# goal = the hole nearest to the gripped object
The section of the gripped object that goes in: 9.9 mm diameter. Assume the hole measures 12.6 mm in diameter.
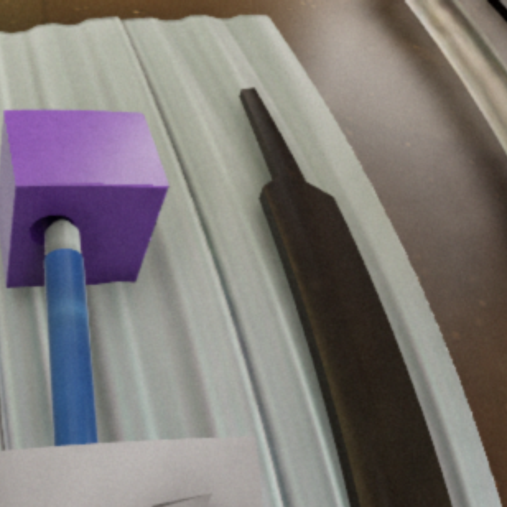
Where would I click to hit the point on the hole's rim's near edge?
(49, 215)
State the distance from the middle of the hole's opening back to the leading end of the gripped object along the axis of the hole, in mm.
3 mm
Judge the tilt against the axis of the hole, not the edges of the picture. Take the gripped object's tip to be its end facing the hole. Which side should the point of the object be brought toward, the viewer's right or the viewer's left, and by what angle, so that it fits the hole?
The viewer's left, 5.3°
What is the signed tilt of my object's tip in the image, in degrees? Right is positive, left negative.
5.3°
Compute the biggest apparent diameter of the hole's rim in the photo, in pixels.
48 px
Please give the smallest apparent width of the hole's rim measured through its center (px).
31 px
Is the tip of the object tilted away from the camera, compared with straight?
No
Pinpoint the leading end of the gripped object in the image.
(61, 225)
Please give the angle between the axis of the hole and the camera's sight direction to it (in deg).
46.7°
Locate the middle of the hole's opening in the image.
(52, 230)
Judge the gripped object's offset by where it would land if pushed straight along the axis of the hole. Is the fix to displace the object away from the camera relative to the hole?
Yes
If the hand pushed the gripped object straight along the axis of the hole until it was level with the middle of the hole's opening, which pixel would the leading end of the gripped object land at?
(59, 219)
